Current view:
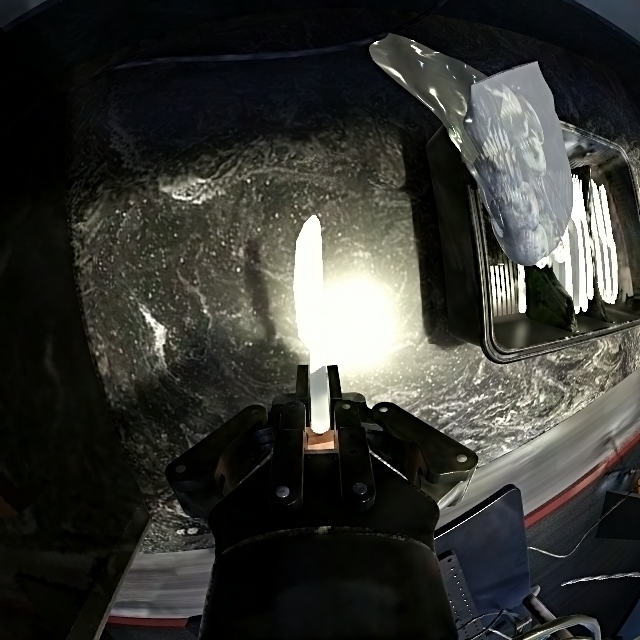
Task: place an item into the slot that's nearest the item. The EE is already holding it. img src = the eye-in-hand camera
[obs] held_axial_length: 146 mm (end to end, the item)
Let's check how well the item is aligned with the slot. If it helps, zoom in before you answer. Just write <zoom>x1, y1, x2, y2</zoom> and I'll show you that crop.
<zoom>270, 380, 370, 480</zoom>
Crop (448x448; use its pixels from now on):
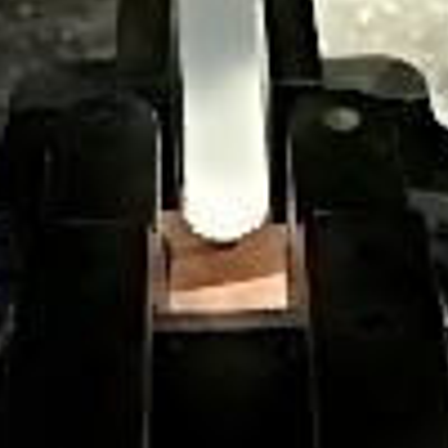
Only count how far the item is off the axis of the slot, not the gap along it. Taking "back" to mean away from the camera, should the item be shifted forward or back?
back
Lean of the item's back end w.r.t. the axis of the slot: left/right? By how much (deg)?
0 degrees
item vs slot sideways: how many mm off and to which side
5.7 mm, right
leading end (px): (230, 235)
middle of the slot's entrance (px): (196, 250)
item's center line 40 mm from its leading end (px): (214, 35)
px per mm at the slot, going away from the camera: 4.3
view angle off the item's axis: 45 degrees
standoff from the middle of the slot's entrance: 6.4 mm
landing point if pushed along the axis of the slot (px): (233, 262)
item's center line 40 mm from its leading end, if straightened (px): (213, 35)
